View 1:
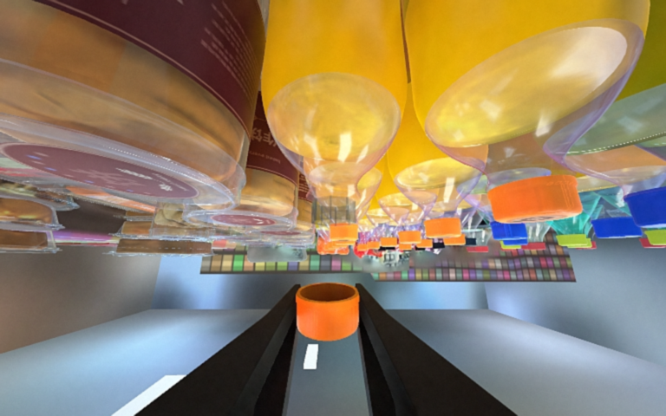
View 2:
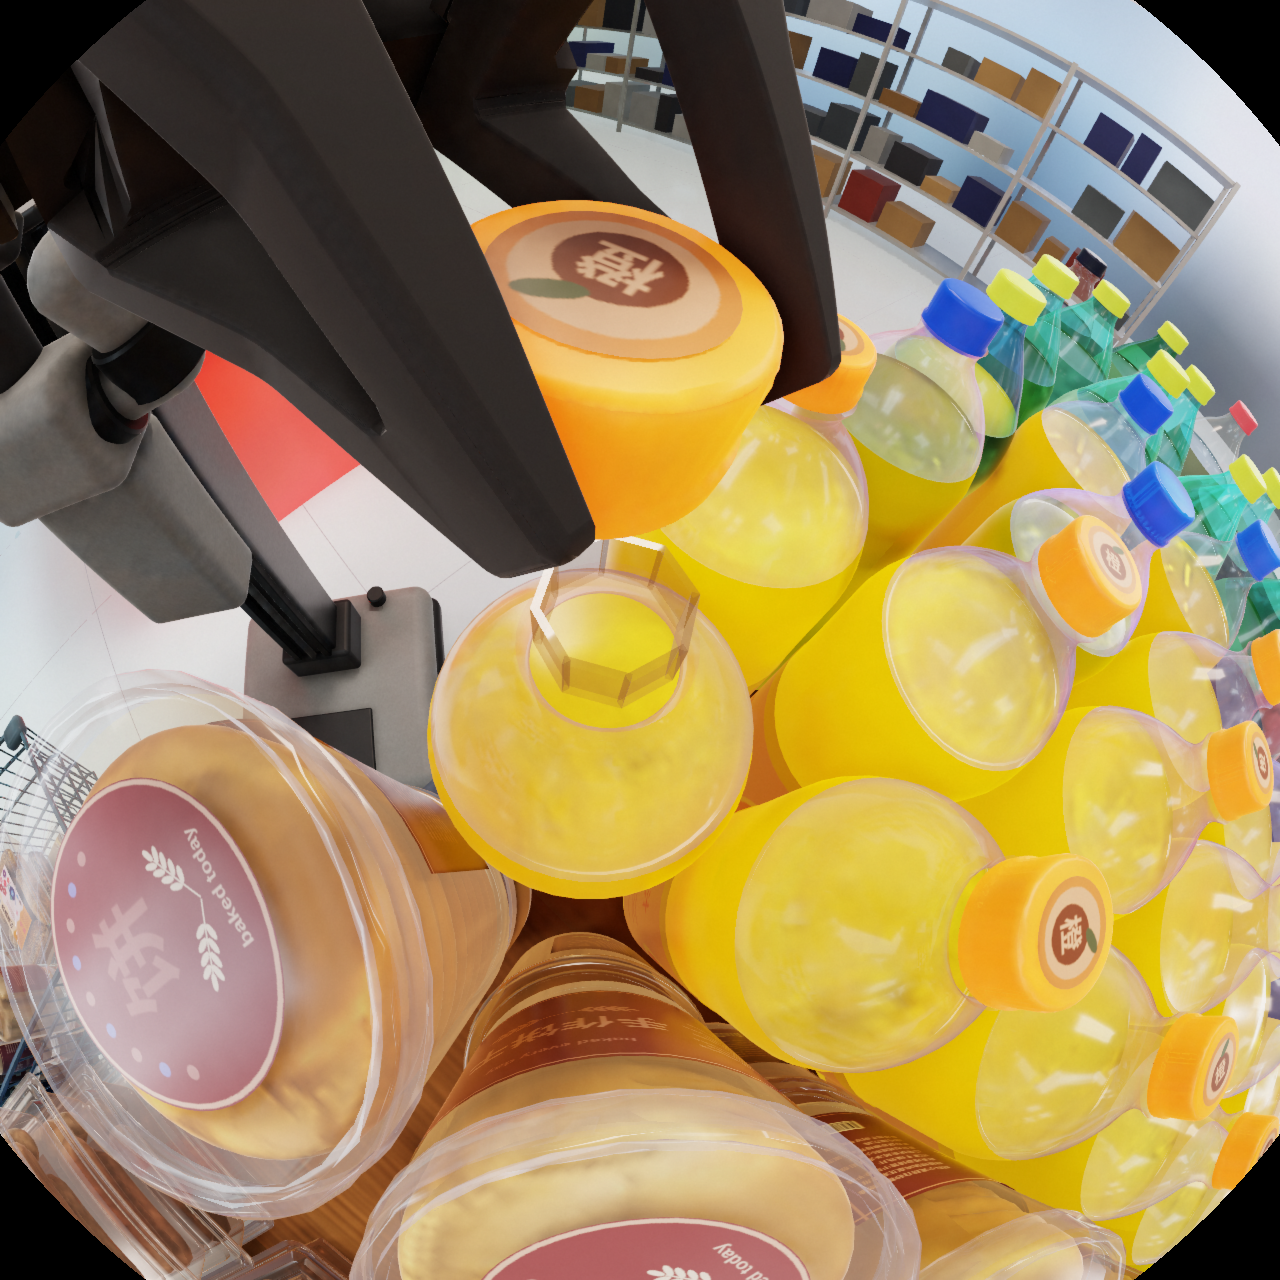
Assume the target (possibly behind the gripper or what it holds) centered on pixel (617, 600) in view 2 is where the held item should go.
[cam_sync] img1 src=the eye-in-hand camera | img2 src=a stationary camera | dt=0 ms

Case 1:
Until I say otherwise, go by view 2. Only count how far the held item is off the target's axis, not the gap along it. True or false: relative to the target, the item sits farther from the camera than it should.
True
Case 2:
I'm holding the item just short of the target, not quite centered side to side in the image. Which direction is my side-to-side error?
Leftward.
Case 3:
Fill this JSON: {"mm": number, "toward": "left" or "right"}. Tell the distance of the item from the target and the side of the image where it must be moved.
{"mm": 7, "toward": "right"}
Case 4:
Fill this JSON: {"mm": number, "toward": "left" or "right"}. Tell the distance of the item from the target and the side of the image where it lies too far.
{"mm": 7, "toward": "left"}
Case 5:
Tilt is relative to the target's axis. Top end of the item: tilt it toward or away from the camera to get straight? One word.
away
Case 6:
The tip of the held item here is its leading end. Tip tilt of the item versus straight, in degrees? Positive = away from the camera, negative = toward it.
+5°
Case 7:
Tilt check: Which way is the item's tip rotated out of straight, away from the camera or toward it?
The tip is rotated 5° away from the camera.
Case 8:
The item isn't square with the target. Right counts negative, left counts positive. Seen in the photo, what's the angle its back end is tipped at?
-7°
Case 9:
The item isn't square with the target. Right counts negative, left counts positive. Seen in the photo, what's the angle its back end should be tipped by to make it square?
7°
